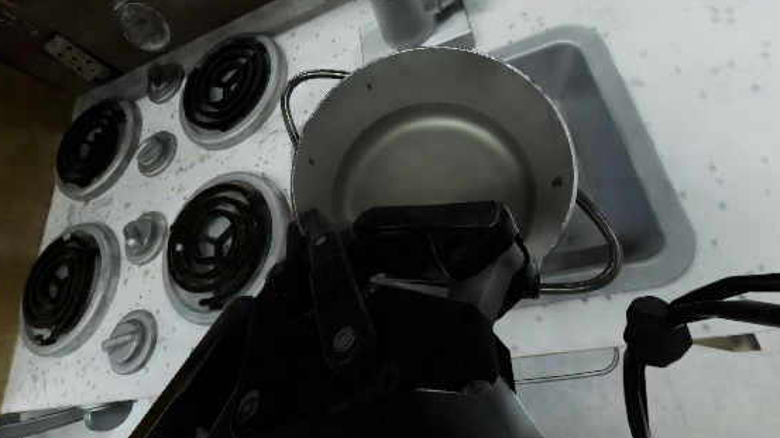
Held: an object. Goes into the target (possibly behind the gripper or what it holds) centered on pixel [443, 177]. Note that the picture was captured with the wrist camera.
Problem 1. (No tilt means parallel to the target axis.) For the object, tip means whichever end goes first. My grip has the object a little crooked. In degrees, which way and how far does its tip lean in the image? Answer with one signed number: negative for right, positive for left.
12°
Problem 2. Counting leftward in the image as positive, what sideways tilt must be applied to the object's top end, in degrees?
12°
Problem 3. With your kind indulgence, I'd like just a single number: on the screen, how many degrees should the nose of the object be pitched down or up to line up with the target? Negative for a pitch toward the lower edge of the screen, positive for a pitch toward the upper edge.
-3°
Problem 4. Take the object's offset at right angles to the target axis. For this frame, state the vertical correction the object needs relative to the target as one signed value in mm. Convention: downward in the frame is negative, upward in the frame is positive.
+25.7 mm
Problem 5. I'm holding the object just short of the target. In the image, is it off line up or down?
down
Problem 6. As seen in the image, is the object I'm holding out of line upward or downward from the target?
downward
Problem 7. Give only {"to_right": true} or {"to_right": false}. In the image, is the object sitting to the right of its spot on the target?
{"to_right": false}
